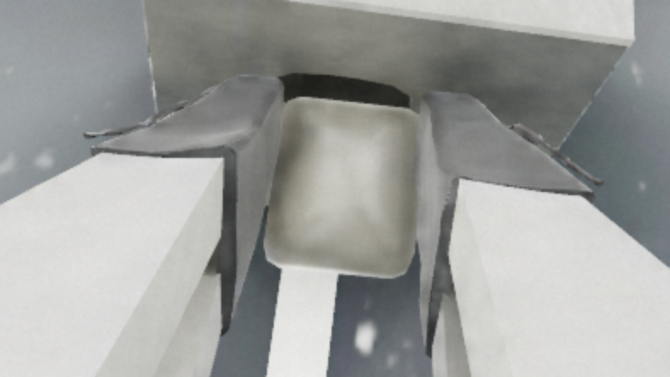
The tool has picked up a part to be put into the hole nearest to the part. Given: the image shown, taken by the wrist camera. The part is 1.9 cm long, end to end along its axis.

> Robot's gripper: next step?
Tilt the part's rear end 2.9° toward the viewer, pivoting on its leading end. Shift the part 1.9 mm to the left. Then push it straight in.
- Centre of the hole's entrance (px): (339, 96)
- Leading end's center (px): (353, 107)
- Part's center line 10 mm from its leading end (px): (344, 189)
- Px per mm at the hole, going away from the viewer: 3.2
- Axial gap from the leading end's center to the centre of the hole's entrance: 1.4 mm
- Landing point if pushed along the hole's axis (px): (354, 97)
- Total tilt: 3.0°
